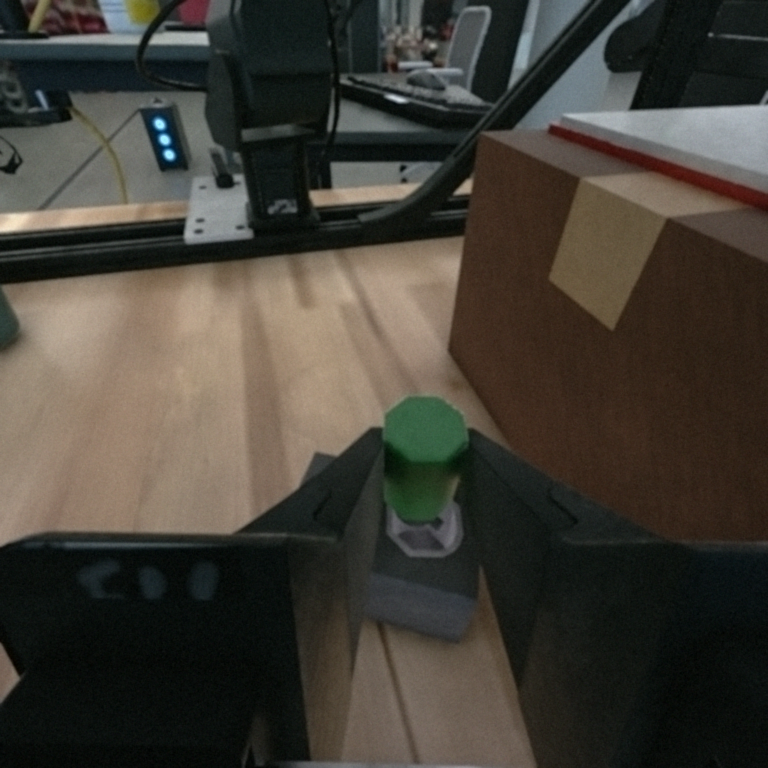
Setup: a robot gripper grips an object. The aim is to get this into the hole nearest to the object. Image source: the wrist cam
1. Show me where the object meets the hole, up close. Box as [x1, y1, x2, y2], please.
[320, 370, 550, 600]
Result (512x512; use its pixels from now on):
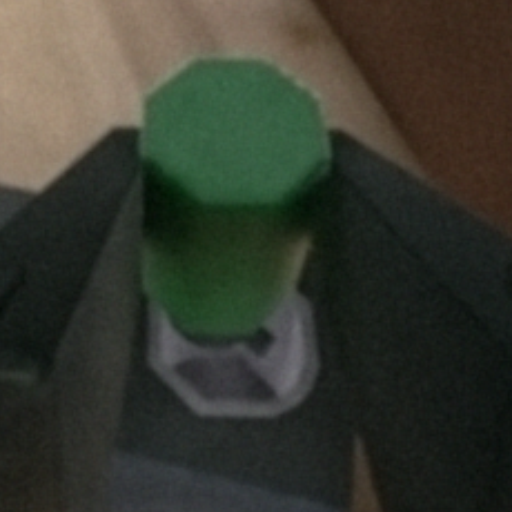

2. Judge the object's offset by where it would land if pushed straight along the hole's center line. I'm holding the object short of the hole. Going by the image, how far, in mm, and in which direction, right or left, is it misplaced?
3.4 mm, left

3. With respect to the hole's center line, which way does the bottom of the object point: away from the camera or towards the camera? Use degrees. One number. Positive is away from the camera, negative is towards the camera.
6.0

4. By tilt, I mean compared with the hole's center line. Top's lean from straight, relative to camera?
6.0° toward the camera.

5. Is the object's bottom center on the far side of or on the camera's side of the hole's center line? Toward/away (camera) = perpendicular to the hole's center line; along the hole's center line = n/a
far side
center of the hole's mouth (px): (231, 332)
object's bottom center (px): (211, 308)
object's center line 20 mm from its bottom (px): (219, 243)
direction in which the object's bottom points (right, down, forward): [0.00, 0.66, 0.75]
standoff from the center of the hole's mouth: 3.3 mm
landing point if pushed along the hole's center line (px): (209, 319)
